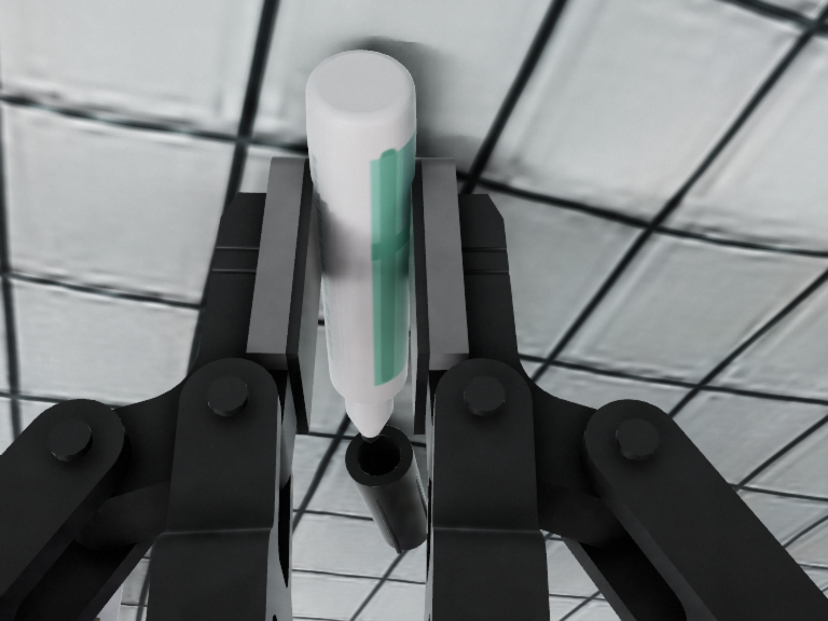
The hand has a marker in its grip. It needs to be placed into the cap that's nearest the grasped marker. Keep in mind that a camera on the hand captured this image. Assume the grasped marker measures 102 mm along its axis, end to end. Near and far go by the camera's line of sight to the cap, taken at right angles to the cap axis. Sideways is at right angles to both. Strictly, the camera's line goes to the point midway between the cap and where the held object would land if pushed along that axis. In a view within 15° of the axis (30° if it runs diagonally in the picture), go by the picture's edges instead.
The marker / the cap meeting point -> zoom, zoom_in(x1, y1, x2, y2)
zoom_in(320, 370, 450, 500)
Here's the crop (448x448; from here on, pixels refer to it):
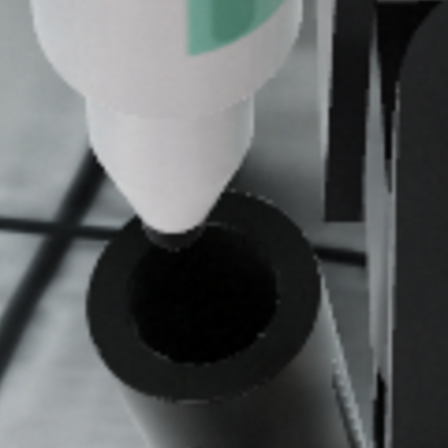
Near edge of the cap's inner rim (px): (227, 357)
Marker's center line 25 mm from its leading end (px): (168, 24)
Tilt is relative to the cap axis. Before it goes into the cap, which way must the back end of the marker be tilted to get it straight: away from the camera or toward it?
The back end must be tilted 4.3° away from the camera.
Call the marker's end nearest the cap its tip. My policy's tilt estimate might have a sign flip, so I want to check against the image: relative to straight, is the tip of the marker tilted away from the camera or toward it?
The tip is tilted away from the camera.
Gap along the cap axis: 9.9 mm
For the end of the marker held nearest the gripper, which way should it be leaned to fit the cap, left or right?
left
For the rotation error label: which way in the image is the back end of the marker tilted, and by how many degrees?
Right, 8.8°
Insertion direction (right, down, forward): [0.15, 0.57, 0.81]
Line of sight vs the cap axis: 28.6°
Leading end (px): (174, 222)
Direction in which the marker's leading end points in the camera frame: [-0.02, 0.56, 0.82]
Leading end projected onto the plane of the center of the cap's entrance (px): (201, 291)
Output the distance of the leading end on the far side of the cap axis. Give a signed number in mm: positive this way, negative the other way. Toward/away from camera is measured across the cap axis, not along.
0.1
